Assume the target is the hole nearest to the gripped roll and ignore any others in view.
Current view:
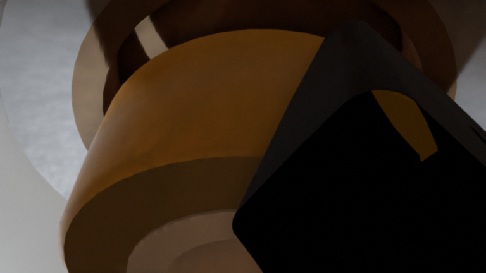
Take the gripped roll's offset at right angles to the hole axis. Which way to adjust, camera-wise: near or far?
Near.
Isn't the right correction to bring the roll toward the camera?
Yes
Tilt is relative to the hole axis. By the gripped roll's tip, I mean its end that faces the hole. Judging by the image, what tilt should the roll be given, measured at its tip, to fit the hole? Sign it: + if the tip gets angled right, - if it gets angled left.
-6°
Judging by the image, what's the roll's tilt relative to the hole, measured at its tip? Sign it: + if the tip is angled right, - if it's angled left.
6°
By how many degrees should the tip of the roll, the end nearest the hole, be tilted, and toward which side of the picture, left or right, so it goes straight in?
6° to the left
